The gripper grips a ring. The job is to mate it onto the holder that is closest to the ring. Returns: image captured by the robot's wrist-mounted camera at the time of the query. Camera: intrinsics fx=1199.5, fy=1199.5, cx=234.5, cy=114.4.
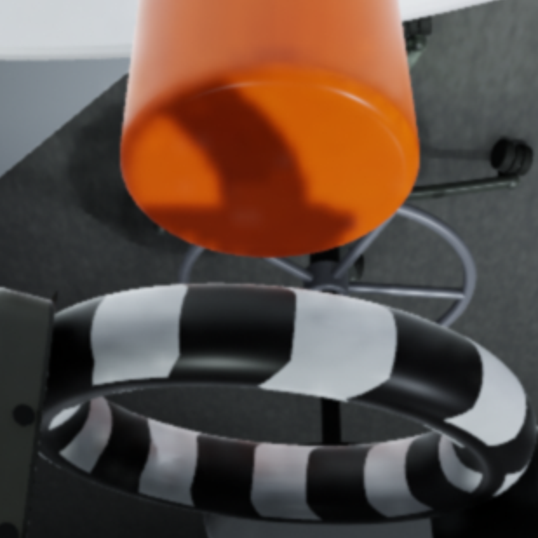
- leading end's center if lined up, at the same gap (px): (271, 379)
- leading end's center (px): (268, 376)
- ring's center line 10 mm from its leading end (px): (261, 461)
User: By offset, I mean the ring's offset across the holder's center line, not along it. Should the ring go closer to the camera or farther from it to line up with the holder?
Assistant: Farther
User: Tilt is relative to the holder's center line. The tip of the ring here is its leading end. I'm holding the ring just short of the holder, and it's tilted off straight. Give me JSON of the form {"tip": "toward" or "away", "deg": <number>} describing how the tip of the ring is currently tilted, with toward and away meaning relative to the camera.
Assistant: {"tip": "toward", "deg": 10}
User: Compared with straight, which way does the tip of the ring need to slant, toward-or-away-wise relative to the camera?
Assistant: Away from the camera
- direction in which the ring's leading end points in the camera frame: [0.09, -0.85, 0.52]
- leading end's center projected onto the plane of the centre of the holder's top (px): (266, 179)
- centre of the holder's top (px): (269, 182)
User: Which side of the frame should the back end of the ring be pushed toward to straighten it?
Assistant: Right
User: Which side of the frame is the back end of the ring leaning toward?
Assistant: Left
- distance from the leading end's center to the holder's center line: 0.8 mm
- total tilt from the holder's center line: 11 degrees
